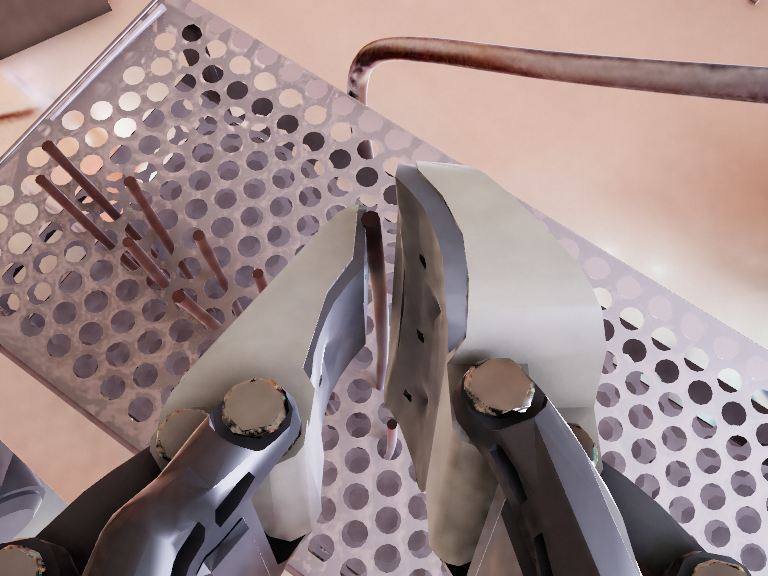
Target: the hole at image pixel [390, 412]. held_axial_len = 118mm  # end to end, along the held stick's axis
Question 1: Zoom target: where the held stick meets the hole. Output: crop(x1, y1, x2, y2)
crop(330, 320, 460, 450)
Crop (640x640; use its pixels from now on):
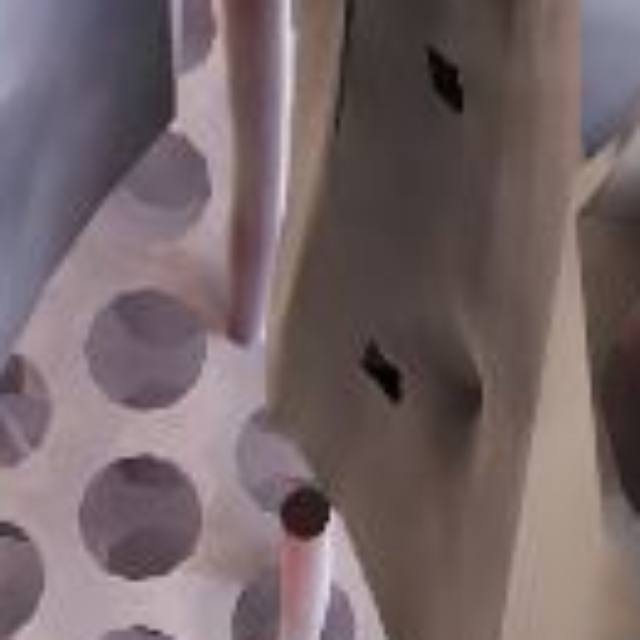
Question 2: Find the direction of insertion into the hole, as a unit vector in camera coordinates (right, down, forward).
[-0.01, 0.31, 0.95]
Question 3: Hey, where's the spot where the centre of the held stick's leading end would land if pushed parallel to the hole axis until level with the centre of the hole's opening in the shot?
(246, 328)
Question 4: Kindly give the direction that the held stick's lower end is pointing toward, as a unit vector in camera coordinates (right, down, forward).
[0.01, 0.36, 0.93]
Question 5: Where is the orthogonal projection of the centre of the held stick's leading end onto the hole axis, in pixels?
(296, 454)
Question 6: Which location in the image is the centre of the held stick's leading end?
(246, 326)
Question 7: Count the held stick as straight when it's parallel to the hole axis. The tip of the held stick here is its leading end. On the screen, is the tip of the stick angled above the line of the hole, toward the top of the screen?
No
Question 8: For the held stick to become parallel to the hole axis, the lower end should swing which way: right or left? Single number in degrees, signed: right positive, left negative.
-1
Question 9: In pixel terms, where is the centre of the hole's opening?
(296, 456)
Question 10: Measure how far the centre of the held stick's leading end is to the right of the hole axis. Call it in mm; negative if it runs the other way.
-3.3
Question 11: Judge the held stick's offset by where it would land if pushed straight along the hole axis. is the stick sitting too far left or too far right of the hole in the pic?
too far left
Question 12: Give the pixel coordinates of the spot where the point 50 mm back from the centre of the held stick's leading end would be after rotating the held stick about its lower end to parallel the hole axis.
(247, 159)
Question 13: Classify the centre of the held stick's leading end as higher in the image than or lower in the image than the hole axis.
Higher
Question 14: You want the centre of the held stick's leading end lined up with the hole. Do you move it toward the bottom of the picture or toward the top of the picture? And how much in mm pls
Down, 8.3 mm
